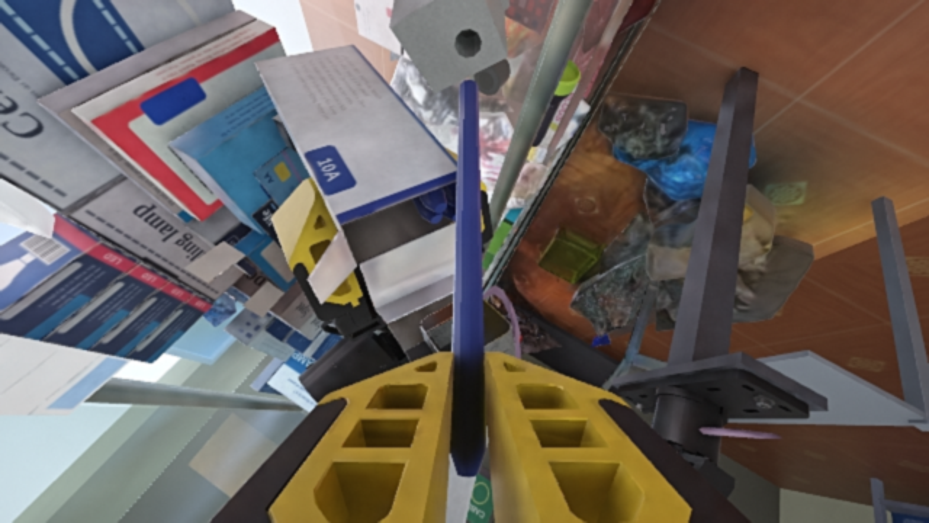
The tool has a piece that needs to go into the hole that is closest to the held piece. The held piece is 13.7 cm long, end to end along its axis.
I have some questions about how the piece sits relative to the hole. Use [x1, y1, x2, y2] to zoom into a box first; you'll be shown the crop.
[390, 0, 560, 170]
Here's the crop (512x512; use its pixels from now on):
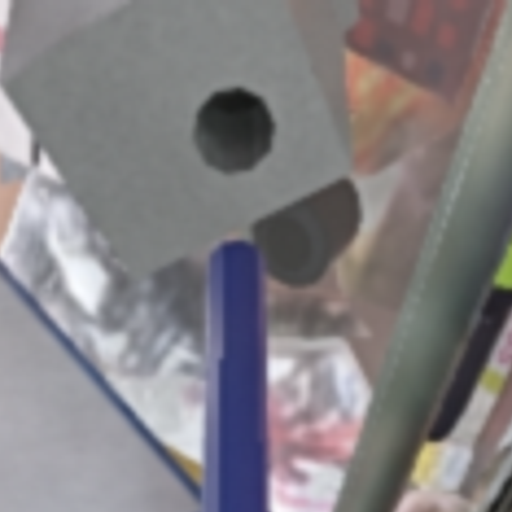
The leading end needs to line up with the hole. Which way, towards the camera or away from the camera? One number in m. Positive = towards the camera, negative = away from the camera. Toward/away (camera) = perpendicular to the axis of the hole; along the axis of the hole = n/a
+0.0075
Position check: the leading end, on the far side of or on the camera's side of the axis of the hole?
Far side
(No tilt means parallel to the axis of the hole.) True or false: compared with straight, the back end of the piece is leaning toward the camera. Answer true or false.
false
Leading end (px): [236, 264]
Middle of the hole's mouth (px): [233, 132]
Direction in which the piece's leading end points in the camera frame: [0.01, -0.95, 0.31]
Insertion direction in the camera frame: [0.01, -0.91, 0.41]
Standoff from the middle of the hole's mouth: 0.0166 m
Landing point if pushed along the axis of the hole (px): [236, 187]
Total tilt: 6.6°
